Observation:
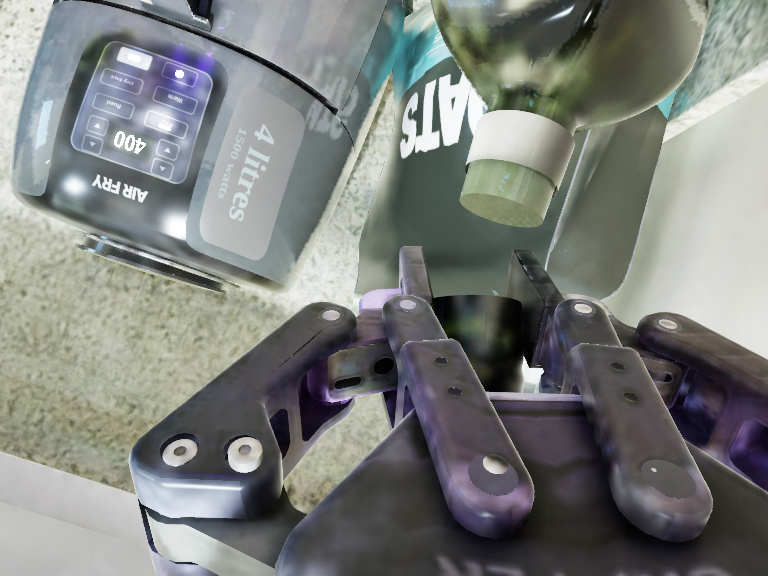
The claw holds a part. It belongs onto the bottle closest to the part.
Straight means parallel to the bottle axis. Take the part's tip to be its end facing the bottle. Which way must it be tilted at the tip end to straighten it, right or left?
right

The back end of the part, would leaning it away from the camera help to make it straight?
Yes

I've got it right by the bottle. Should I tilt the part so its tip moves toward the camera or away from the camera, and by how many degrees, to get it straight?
Tip toward the camera, 5°

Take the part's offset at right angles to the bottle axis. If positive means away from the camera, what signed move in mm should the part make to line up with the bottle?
+5 mm

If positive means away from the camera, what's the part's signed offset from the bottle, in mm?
-5 mm
